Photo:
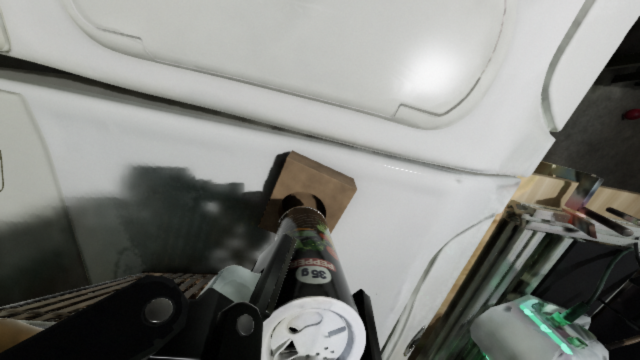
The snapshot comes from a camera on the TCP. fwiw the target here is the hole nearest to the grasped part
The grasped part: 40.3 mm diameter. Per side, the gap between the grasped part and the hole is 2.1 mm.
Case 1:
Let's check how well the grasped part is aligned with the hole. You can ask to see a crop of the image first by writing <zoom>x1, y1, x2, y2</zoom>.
<zoom>200, 100, 460, 360</zoom>
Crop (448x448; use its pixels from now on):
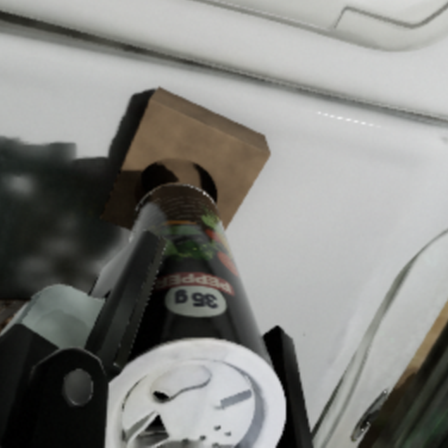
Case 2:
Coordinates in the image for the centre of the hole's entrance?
[175, 195]
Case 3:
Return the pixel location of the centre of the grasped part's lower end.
[177, 223]
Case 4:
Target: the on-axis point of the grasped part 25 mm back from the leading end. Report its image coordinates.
[178, 251]
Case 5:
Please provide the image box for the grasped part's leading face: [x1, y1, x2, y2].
[133, 181, 219, 262]
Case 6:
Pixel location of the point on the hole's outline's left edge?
[135, 187]
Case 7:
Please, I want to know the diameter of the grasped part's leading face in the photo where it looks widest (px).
87
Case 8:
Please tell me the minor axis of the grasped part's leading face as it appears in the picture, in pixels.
79
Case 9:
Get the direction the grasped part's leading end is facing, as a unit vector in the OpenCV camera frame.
[-0.12, -0.20, 0.97]
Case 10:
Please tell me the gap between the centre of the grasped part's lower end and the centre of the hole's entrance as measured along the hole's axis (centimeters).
2.46
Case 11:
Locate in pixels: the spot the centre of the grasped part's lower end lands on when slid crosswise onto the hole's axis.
[169, 223]
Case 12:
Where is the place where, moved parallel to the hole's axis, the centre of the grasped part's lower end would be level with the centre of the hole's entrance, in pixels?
[182, 195]
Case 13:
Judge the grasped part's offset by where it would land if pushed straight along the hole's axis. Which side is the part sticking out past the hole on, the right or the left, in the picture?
right
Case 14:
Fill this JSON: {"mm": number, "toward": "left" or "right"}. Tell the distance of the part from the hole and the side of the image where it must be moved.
{"mm": 3.3, "toward": "left"}
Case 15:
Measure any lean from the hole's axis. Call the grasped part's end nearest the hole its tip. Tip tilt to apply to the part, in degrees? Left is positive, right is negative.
-6°
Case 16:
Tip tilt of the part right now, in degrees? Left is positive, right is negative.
+6°
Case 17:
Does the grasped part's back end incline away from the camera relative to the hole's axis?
No
